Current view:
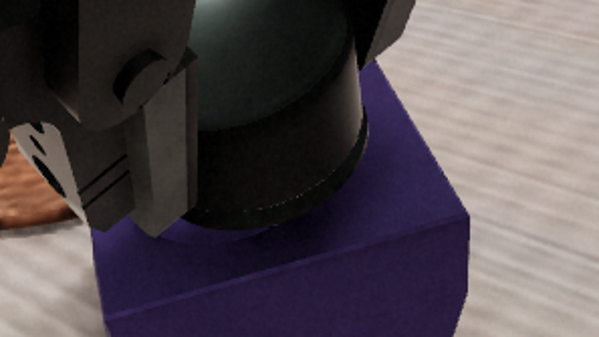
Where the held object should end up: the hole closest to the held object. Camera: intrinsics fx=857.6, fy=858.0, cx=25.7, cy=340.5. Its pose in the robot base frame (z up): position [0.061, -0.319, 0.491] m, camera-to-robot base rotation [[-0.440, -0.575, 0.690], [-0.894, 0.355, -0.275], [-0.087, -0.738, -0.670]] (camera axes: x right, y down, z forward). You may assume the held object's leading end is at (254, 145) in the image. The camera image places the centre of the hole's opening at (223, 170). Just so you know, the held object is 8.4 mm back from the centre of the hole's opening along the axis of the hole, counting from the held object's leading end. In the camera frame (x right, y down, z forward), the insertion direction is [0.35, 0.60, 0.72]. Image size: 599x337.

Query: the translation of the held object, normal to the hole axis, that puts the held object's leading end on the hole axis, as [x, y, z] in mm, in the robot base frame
[7.9, 1.2, -0.4]
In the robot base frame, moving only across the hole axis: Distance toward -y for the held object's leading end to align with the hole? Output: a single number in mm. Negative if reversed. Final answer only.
-1.2
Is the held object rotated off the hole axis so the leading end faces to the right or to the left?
Right
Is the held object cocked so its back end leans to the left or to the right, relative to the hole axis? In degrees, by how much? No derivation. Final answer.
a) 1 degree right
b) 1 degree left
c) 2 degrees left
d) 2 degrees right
c
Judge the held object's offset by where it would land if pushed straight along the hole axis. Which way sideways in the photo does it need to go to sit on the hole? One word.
left
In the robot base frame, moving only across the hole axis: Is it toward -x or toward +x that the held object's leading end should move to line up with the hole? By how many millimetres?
+x, 7.9 mm
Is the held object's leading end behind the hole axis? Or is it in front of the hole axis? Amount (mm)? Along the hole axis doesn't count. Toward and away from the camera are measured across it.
In front, 6.4 mm
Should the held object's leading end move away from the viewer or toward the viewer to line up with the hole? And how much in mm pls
Away, 6.4 mm
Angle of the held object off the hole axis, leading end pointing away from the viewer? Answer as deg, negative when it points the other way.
+5
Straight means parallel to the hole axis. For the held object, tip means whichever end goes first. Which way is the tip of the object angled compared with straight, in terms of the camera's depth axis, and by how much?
Away from the camera, 5°
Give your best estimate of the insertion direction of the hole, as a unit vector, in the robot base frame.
[0.00, -0.29, -0.96]
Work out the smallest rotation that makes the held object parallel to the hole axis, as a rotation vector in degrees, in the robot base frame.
[4, 3, -1]
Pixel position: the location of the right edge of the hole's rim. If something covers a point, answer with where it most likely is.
(327, 143)
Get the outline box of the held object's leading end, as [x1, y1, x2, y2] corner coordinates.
[150, 69, 367, 230]
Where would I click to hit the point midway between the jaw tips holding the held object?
(223, 68)
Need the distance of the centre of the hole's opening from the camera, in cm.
13.7 cm
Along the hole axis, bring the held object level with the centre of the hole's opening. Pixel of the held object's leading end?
(262, 189)
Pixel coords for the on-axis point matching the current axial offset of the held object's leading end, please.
(213, 127)
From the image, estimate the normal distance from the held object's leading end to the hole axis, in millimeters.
8.0 mm
